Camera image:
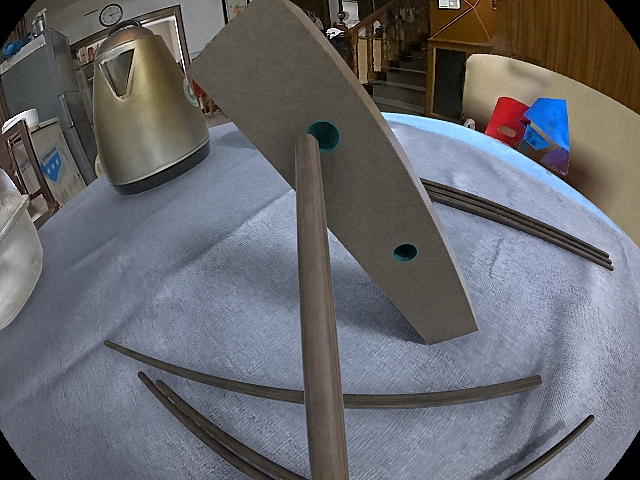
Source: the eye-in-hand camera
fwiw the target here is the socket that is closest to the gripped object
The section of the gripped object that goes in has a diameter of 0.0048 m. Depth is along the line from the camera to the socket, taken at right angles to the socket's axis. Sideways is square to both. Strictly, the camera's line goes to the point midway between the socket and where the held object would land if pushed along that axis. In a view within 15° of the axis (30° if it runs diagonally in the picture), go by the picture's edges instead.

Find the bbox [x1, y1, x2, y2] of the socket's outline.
[306, 121, 339, 151]

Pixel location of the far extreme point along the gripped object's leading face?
(302, 147)

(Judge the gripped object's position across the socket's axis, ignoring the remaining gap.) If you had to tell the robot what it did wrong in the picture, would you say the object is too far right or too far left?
I'd say it's too far left.

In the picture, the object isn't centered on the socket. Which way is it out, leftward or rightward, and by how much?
Leftward, 3 mm

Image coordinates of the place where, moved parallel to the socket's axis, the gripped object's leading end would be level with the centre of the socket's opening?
(309, 133)

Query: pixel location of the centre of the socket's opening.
(322, 136)

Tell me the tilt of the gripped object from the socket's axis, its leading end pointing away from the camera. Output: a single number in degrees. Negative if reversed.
-17

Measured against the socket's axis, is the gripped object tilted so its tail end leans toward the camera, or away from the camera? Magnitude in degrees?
17° away

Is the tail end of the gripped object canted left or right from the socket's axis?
right

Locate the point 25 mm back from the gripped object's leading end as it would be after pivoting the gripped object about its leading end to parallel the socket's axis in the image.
(273, 209)

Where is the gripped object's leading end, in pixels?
(306, 139)
